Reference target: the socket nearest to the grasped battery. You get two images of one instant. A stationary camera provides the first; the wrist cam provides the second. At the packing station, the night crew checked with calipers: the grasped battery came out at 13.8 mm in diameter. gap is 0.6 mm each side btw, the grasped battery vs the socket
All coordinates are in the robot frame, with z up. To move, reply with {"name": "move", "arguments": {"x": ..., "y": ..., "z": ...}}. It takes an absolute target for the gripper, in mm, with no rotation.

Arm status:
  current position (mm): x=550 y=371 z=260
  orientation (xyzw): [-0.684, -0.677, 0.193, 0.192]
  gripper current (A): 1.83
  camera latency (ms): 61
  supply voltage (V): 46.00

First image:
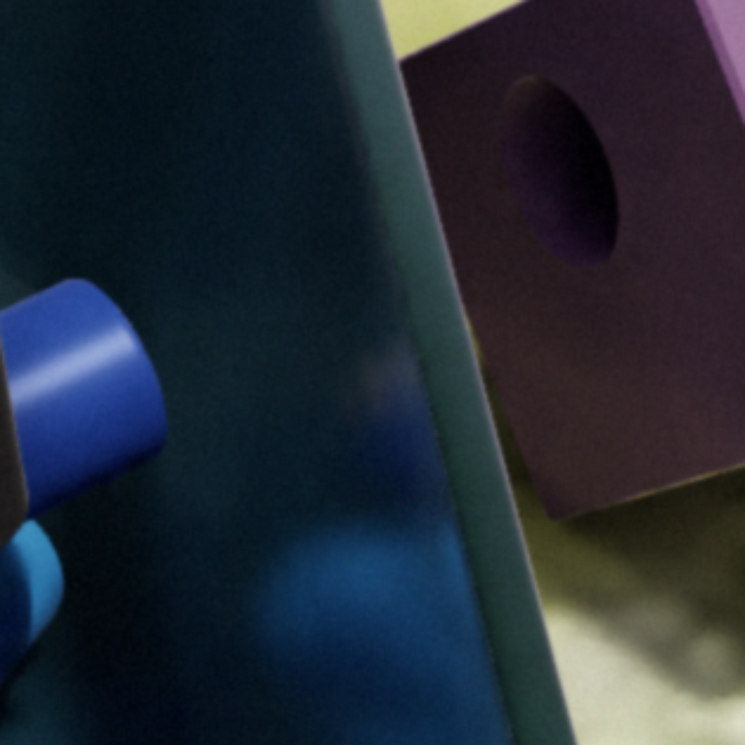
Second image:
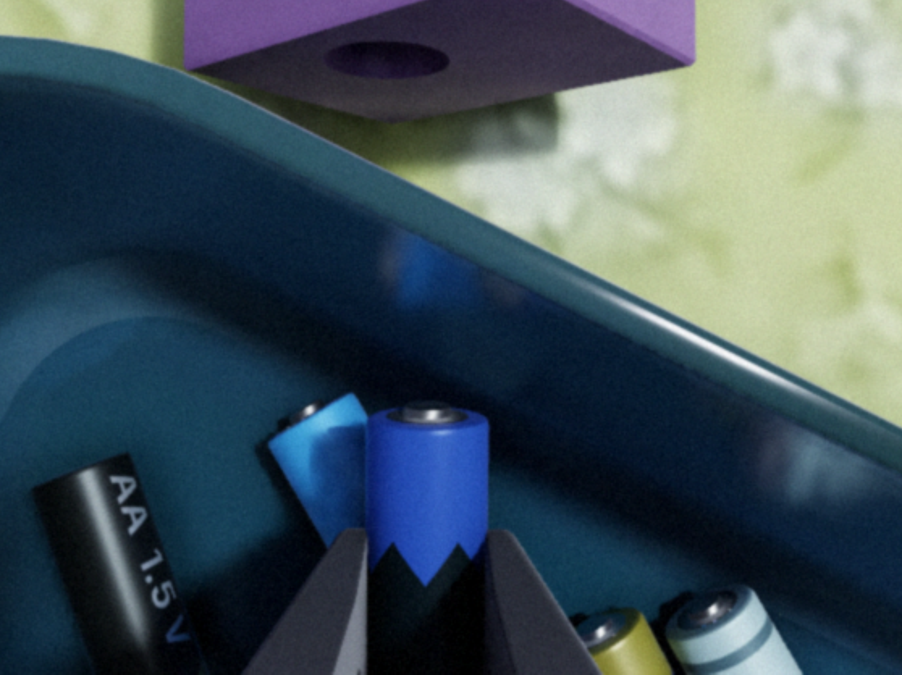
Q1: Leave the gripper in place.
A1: {"name": "move", "arguments": {"x": 550, "y": 371, "z": 260}}
